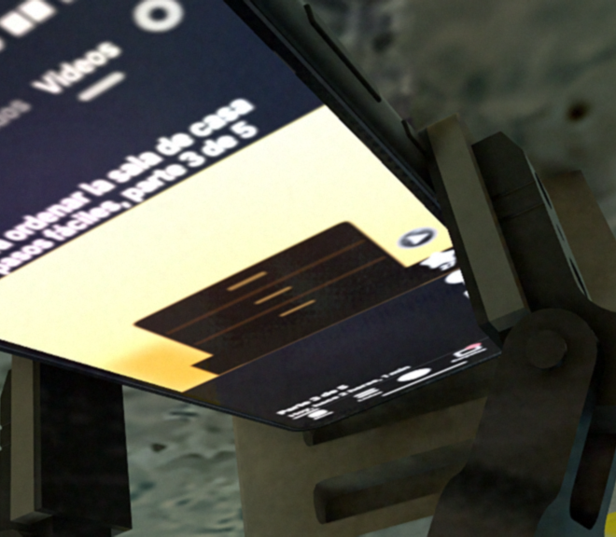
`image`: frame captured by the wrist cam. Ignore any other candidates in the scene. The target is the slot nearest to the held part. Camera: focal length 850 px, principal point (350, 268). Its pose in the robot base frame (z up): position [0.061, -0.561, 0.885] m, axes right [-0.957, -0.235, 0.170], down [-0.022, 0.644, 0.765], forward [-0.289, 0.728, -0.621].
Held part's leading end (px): (422, 368)
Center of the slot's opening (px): (437, 390)
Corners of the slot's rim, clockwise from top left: (298, 410), (569, 333), (584, 369), (304, 447)
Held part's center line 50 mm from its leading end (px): (339, 321)
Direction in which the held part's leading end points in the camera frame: [0.43, 0.30, 0.85]
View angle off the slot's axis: 29°
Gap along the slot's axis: 11.3 mm
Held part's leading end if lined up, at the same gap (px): (430, 370)
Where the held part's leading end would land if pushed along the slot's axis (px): (429, 389)
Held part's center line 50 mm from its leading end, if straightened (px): (383, 256)
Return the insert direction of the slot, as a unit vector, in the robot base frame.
[-0.46, 0.89, 0.00]
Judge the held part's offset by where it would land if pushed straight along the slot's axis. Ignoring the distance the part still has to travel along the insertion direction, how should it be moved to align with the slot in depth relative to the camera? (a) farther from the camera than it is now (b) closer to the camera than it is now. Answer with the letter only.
b
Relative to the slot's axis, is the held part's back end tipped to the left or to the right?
Left
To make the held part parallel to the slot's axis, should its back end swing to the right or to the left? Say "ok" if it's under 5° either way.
Right
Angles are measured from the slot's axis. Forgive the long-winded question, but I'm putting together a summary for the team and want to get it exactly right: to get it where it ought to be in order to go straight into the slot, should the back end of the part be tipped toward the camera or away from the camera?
Away
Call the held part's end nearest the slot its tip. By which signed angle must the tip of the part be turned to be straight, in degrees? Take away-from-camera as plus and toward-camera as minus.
-13°
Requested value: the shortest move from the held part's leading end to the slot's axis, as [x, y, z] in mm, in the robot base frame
[-1.8, -0.9, 1.0]
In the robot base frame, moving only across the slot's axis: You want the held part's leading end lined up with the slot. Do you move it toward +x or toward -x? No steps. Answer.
-x
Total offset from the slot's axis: 2.2 mm
